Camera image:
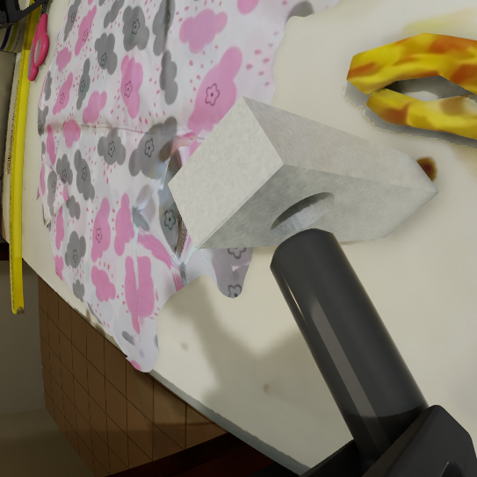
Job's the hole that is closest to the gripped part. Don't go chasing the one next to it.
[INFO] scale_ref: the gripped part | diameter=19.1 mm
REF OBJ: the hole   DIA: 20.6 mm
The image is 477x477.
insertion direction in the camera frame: [-0.42, -0.74, 0.53]
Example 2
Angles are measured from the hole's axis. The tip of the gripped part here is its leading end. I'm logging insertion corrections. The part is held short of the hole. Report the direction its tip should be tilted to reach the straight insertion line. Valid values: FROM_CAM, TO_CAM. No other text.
TO_CAM
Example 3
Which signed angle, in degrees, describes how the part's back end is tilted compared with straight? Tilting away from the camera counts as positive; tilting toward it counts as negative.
-2.6°
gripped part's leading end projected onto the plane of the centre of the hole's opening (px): (284, 220)
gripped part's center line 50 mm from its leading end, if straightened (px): (392, 409)
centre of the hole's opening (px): (303, 215)
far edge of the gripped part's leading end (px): (303, 251)
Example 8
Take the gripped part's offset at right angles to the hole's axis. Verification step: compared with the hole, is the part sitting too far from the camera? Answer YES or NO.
NO
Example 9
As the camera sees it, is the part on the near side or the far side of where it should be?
the near side
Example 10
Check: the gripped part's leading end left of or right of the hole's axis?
left
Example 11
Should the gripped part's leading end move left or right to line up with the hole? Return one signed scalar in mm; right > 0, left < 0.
+5.1
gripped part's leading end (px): (297, 243)
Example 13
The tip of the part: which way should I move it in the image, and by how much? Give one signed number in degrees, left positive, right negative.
1.8°
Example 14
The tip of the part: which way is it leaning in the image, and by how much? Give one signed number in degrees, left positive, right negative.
-1.8°
